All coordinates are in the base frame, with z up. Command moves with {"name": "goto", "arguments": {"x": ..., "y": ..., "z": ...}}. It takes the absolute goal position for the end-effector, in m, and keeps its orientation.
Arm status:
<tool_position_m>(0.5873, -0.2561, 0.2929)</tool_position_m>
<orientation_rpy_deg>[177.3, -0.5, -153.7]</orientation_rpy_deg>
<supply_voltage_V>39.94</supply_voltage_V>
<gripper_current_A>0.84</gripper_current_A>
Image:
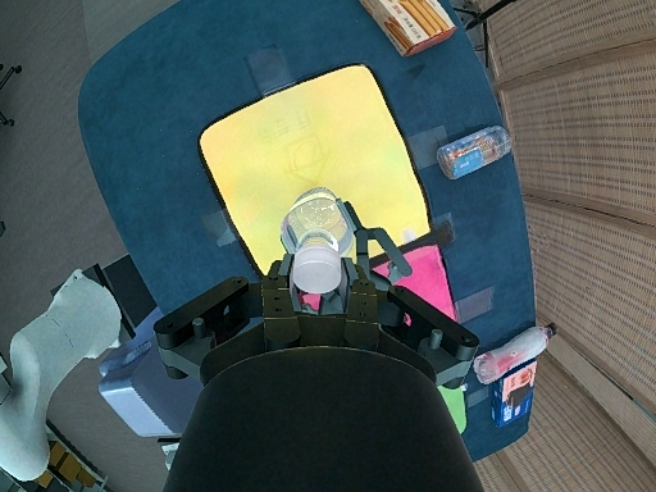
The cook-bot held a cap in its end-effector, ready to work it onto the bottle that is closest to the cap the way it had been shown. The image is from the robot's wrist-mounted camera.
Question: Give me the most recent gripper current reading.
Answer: 0.84 A
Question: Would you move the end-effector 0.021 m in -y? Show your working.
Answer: Now at (0.5873, -0.2561, 0.2929)
Move by (0.0000, -0.0210, 0.0000)
x: 0.5873 + 0.0000 = 0.5873
y: -0.2561 - 0.0210 = -0.2771
z: 0.2929 + 0.0000 = 0.2929
Final answer: {"name": "goto", "arguments": {"x": 0.5873, "y": -0.2771, "z": 0.2929}}
